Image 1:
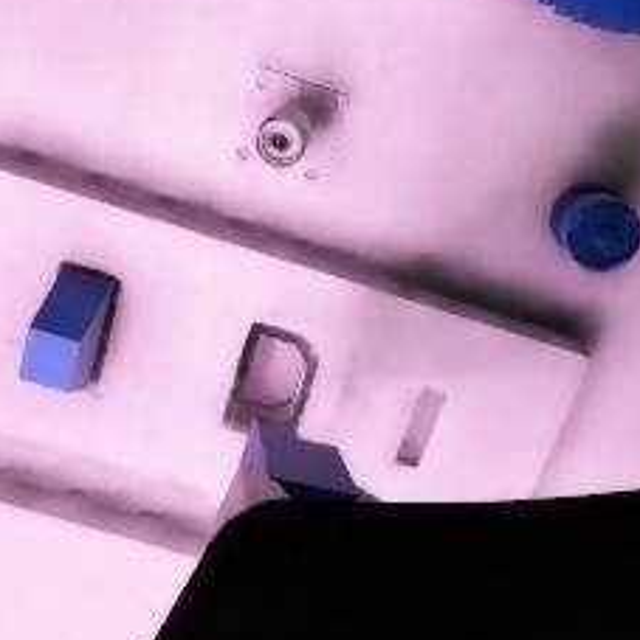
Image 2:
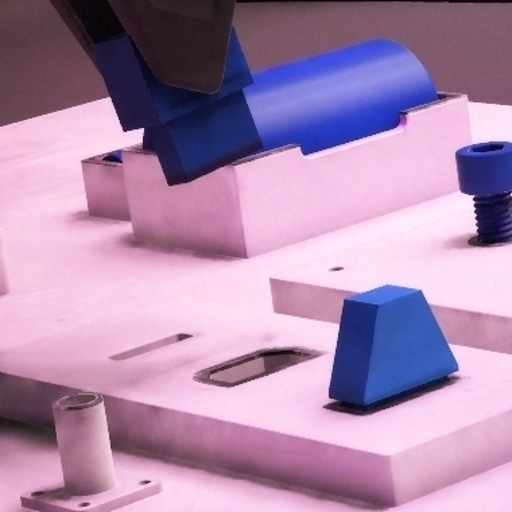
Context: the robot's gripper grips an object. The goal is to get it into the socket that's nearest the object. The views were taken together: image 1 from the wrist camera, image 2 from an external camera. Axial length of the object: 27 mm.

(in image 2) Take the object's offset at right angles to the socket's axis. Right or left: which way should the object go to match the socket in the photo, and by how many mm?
Right, 2.5 mm

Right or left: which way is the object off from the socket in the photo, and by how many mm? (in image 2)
Left, 2.5 mm

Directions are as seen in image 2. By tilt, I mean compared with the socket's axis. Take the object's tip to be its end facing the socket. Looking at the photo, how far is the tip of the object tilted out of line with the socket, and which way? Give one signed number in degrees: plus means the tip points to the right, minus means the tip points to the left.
12.2°

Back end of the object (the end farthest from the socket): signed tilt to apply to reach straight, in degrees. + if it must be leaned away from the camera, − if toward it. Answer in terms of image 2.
-5.1°

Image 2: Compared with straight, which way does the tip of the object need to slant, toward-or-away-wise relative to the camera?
Away from the camera

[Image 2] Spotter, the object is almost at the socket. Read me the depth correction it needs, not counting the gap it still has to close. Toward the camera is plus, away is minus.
+0.9 mm
